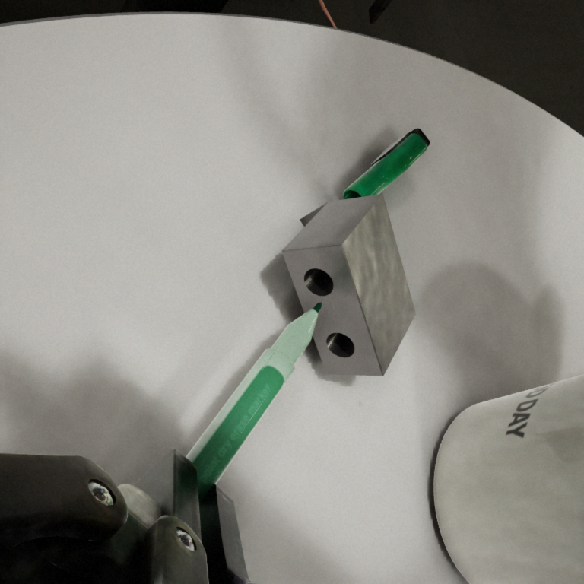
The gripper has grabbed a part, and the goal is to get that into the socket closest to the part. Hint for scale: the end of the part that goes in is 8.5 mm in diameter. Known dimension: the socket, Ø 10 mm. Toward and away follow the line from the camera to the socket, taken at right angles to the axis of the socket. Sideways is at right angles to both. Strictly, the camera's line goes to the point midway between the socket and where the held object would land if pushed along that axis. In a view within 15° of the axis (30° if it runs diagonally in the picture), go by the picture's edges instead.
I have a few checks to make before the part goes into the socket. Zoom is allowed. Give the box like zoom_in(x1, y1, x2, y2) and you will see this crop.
zoom_in(260, 250, 410, 400)
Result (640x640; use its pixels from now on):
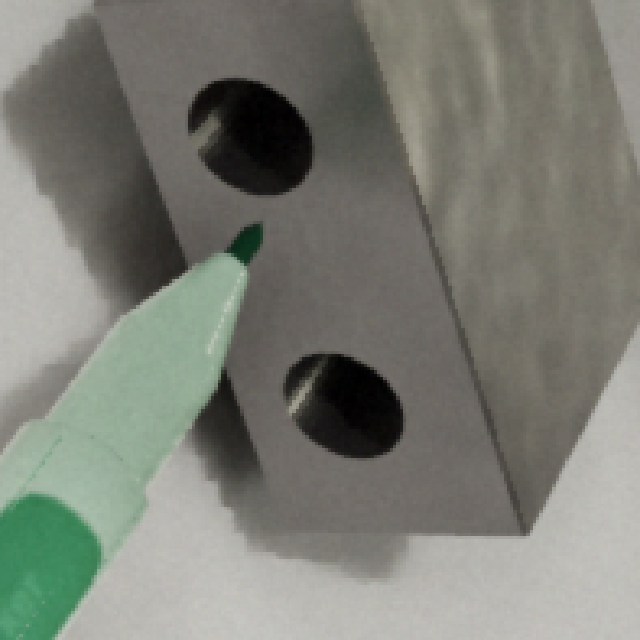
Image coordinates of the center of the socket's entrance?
(250, 137)
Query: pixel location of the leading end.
(265, 218)
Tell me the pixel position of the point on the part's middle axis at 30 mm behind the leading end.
(43, 528)
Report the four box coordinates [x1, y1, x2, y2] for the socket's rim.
[188, 78, 313, 195]
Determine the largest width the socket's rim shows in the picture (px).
136 px
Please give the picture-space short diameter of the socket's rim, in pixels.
103 px
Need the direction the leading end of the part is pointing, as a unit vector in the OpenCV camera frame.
[0.52, -0.68, 0.53]
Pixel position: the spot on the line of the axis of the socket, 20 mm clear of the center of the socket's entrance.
(130, 288)
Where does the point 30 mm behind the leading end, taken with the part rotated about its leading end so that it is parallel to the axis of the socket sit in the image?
(77, 468)
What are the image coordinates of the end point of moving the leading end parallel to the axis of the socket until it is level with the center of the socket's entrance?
(288, 186)
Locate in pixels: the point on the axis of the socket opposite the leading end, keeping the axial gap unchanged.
(225, 168)
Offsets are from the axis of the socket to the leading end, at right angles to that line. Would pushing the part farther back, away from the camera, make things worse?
Yes
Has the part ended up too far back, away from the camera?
Yes
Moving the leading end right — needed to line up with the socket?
no
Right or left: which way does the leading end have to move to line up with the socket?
left
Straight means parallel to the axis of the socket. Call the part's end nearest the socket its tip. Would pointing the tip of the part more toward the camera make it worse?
Yes
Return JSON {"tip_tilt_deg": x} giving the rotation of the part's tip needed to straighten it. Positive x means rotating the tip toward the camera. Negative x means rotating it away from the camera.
{"tip_tilt_deg": -15.5}
